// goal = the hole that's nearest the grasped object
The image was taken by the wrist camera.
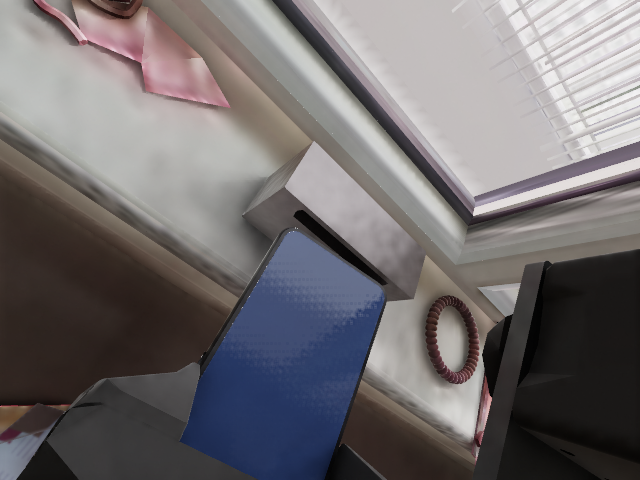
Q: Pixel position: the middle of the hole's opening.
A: (342, 251)
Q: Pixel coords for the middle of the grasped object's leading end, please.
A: (339, 258)
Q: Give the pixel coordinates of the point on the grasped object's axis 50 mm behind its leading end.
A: (303, 336)
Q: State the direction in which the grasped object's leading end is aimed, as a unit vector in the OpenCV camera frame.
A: [0.39, -0.76, 0.52]
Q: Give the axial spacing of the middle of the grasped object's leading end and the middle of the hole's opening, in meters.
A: 0.009 m
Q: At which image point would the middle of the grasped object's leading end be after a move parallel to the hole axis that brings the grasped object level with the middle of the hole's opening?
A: (345, 245)
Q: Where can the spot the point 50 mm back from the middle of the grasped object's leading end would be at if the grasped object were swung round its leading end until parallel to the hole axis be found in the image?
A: (304, 337)
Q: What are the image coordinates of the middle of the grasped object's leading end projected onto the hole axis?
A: (337, 263)
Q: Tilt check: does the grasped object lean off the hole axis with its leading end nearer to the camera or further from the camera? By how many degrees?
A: further, 1.0°
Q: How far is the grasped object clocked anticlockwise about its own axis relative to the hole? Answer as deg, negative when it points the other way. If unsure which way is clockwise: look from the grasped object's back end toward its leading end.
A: 11.6
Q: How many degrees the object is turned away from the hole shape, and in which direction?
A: 11.6° counterclockwise
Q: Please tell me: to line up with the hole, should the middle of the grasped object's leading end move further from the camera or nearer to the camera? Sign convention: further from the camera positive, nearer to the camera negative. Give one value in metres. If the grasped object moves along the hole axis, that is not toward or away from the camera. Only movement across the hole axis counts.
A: 0.007
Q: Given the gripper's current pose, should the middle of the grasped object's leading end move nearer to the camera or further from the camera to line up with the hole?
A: further
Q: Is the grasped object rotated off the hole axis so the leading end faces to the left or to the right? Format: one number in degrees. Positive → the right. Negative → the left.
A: 0.9
